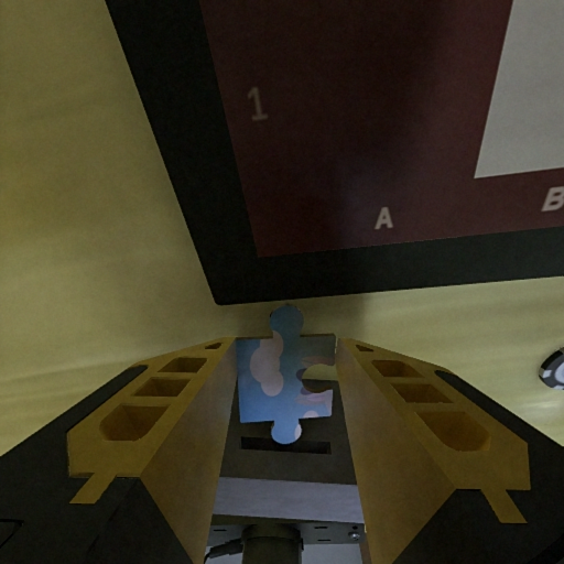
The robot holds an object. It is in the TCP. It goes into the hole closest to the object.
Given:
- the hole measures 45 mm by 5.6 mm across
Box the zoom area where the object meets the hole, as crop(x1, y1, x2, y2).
crop(170, 250, 390, 470)
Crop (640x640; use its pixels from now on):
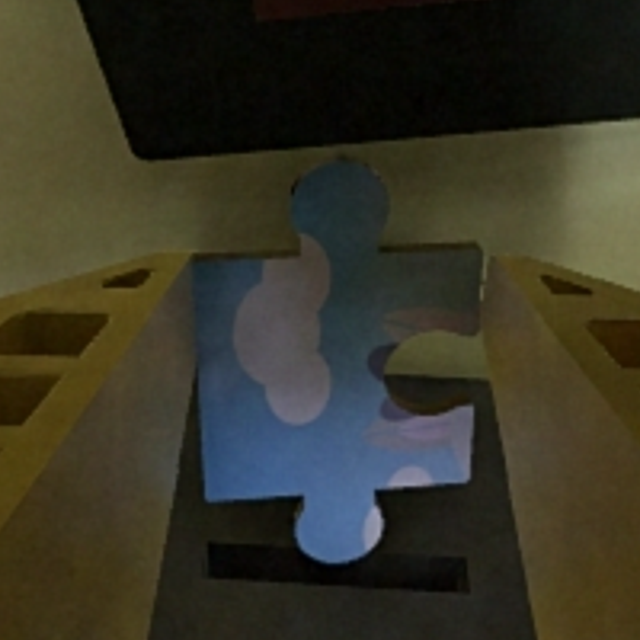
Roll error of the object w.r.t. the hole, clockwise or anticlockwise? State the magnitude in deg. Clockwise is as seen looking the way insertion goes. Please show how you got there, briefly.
Across its leading end, its midline runs from (312, 557) to (364, 553)
Matched to the hole, that would run from (312, 554) to (364, 555)
So it's rolled about 6° anticlockwise
Answer: 6 deg anticlockwise
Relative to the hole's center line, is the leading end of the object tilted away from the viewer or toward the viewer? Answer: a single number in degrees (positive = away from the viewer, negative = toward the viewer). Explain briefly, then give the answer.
If it were straight, the object would be seen about 26° from end-on
It's seen about 40° from end-on
Its back end leans 40 - 26 = 14° away from the viewer, so its leading end points toward the viewer
Answer: -14
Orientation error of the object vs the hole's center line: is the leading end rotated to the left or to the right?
Right
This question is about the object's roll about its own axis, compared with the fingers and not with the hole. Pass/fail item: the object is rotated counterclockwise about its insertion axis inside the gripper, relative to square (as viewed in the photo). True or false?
True
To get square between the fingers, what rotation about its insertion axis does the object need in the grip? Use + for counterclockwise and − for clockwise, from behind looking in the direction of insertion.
-5°
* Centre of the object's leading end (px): (338, 555)
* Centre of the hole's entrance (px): (335, 567)
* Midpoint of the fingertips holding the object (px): (339, 280)
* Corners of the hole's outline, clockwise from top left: (206, 541), (465, 557), (470, 594), (200, 577)
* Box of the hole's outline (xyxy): [200, 541, 470, 594]
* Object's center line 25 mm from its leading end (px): (338, 429)
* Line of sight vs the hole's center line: 25 deg
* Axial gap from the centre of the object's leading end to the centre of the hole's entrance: 4.7 mm
